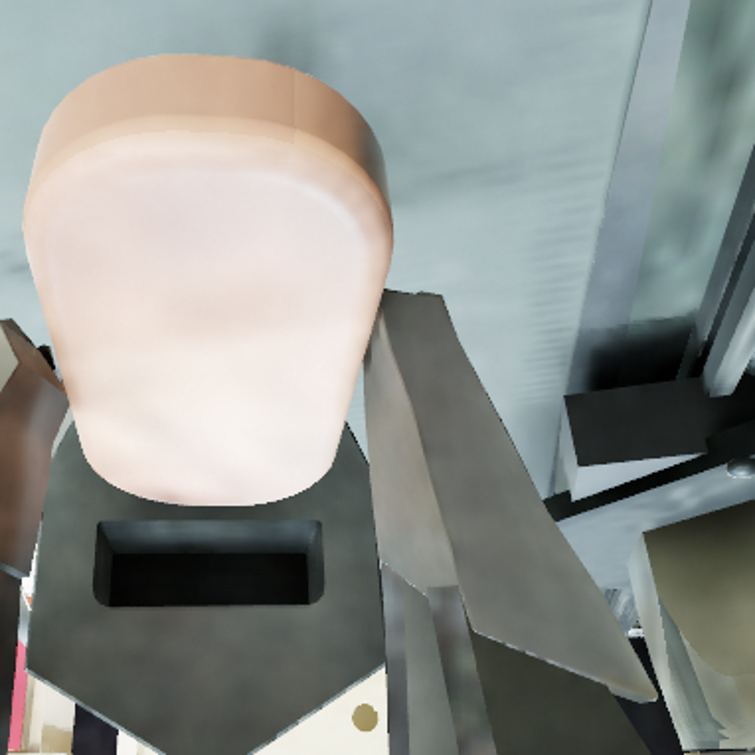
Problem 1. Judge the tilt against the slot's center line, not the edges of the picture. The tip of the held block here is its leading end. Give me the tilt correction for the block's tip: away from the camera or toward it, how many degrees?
Away from the camera, 7°
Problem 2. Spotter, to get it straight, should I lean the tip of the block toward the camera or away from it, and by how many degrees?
Away from the camera, 7°
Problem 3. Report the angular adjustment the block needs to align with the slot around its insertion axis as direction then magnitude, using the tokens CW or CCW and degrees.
CCW 2
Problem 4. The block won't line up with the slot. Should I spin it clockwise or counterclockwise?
Spin it 2° counterclockwise.
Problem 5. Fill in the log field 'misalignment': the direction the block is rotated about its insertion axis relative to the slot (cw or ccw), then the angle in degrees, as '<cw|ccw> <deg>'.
cw 2
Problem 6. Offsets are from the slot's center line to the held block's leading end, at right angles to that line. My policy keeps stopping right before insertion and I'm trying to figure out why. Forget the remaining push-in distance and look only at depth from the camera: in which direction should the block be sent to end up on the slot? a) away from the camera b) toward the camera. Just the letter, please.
b
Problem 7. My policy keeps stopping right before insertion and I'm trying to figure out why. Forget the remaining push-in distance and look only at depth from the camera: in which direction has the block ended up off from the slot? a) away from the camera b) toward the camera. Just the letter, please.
a
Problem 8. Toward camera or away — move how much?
9.9 mm toward the camera.
